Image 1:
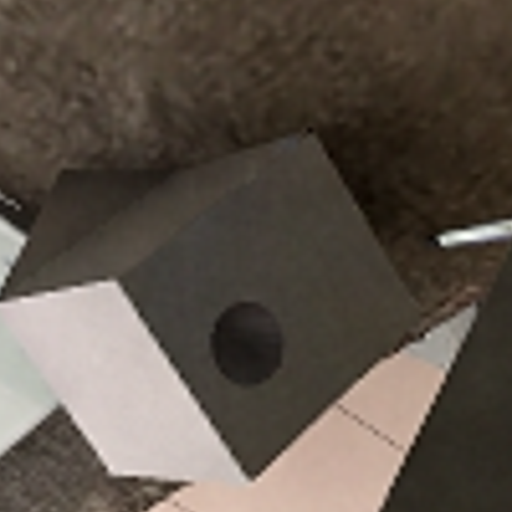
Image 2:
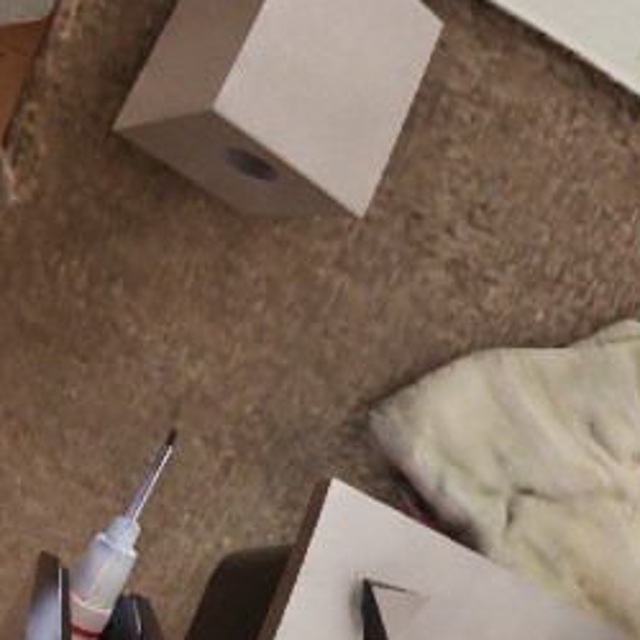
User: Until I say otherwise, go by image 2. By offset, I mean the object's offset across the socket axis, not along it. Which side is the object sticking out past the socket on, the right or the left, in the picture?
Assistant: right
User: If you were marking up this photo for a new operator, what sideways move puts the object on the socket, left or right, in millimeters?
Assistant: Left, 9.4 mm
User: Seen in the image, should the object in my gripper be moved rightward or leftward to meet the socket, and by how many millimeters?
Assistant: Leftward, 9.4 mm
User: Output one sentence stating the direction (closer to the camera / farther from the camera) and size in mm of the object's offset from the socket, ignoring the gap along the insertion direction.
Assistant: The object is 5.7 mm farther from the camera.
